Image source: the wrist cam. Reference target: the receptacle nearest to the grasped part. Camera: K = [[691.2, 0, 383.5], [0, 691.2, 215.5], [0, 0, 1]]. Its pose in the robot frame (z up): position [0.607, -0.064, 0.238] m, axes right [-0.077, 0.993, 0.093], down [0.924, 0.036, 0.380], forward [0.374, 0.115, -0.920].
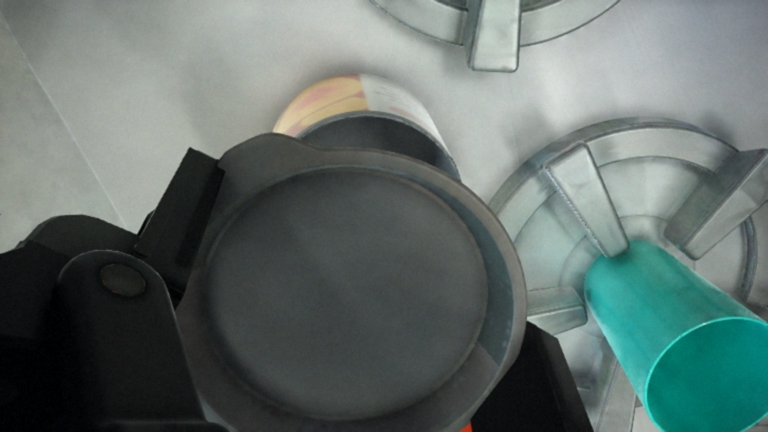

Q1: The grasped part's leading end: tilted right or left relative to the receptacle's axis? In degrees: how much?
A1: Right, 1°

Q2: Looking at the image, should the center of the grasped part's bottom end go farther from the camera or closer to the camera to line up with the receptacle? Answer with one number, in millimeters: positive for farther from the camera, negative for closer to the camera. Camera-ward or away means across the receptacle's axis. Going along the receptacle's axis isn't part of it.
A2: 15

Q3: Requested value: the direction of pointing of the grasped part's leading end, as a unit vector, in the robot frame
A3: [0.00, 0.02, -1.00]

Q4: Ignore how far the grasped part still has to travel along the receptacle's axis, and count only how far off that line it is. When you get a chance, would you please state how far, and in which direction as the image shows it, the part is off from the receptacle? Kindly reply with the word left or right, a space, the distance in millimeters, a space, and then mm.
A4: left 7 mm

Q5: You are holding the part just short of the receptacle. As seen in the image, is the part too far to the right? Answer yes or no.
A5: No

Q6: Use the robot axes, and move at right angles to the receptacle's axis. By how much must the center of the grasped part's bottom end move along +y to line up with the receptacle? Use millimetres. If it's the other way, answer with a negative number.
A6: 10

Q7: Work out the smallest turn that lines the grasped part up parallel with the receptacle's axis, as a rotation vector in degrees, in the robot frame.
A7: [-1, 0, 0]

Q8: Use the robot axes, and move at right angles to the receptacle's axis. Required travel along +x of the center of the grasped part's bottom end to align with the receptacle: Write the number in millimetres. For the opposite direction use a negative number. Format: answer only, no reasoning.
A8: 14
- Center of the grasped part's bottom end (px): [345, 300]
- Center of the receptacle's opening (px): [364, 212]
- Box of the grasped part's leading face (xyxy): [194, 158, 491, 421]
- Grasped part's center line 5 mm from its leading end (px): [346, 314]
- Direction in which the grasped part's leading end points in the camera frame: [-0.08, -0.38, 0.92]
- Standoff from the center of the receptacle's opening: 80 mm
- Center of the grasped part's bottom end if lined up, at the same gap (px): [391, 362]
